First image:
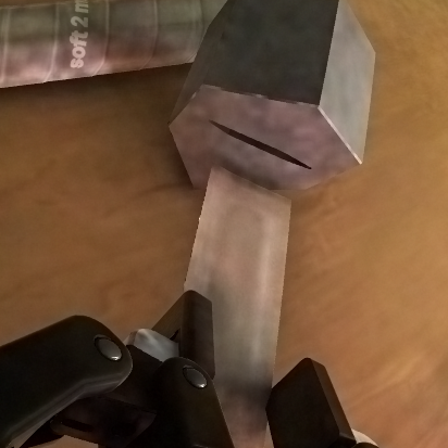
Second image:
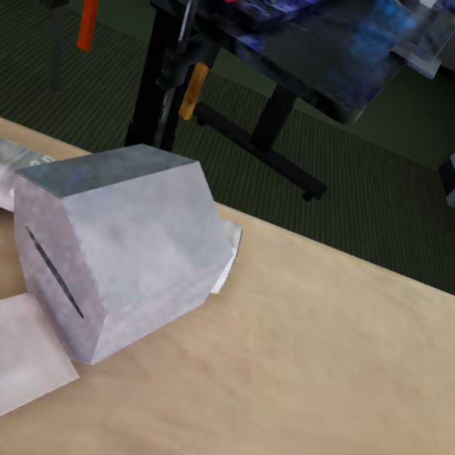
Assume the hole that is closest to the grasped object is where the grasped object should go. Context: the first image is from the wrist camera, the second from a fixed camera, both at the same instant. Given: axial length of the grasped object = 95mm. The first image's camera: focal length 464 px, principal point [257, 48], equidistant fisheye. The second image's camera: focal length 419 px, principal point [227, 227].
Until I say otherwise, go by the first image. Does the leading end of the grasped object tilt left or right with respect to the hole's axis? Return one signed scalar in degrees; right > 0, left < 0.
-5
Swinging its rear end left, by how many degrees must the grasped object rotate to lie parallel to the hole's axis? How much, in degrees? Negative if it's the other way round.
5
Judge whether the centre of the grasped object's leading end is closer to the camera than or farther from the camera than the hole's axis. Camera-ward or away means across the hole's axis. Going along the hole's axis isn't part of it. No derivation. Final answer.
farther
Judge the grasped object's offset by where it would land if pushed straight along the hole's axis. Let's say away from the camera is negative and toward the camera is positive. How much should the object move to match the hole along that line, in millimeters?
+26 mm
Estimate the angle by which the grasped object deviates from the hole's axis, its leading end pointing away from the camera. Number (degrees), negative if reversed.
12
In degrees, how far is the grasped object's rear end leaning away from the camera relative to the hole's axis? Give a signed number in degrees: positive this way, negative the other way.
-12
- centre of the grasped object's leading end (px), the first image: [253, 182]
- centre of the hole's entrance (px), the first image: [261, 146]
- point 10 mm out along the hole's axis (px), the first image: [254, 172]
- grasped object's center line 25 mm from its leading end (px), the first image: [243, 240]
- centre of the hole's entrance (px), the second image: [52, 269]
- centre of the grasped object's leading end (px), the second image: [54, 332]
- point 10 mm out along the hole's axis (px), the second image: [20, 281]
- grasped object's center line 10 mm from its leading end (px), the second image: [26, 343]
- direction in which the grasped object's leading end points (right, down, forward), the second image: [0.60, -0.15, 0.78]
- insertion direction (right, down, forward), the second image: [0.71, -0.30, 0.64]
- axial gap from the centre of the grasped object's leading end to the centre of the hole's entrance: 0.3 cm
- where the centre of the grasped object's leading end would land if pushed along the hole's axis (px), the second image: [61, 329]
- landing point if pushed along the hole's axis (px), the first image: [254, 176]
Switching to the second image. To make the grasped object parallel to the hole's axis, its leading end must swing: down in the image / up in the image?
up
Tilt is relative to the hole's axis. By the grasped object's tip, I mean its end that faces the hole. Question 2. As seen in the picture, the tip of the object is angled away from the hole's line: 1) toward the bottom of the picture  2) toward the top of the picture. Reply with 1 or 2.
1
